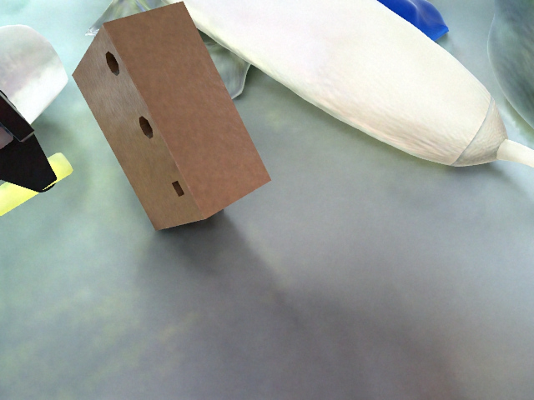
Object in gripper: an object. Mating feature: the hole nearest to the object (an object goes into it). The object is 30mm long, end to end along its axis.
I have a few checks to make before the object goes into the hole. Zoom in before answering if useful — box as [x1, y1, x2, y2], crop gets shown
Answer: [0, 50, 210, 260]
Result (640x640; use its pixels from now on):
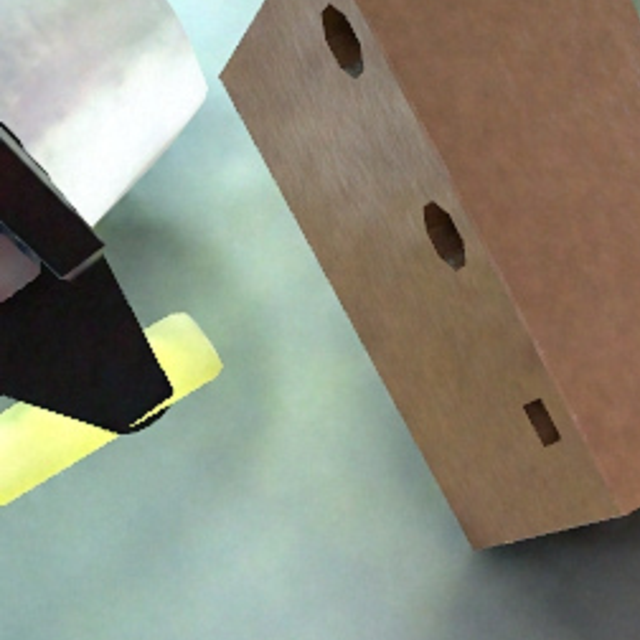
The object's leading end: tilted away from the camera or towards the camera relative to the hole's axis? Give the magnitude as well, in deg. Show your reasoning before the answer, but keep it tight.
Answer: If it were straight, the object would be seen about 75° from end-on
It's seen about 83° from end-on
Its back end leans 83 - 75 = 8° away from the camera, so its leading end points towards the camera
Answer: towards, 8°
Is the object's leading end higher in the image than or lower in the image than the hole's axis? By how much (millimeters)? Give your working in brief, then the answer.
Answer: Leading end at (208, 336), hole at (444, 236)
Gap along the axis ≈ 32.1 mm
Pushed straight in, it lands at (444, 235)
Its miss has a component of 0.1 px up in the image
Scale that way ≈ 8.09 px/mm
Offset = 0.1 / 8.09 = 0.0 mm
Answer: 0.0 mm
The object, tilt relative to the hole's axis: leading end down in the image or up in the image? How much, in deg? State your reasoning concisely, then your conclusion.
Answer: Leading end at (208, 336)
20 mm back along its center line: (47, 432)
If it were straight, that would be at (35, 410)
The difference has a component of 25.6 px down in the image
At about 9.43 px/mm, that's 25.6 / 9.43 = 2.7 mm
Its back end leans asin(2.7 / 20) = 8° that way, so its leading end points up in the image
Answer: up, 8°
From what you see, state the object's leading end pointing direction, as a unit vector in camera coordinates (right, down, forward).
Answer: [0.74, -0.56, 0.38]
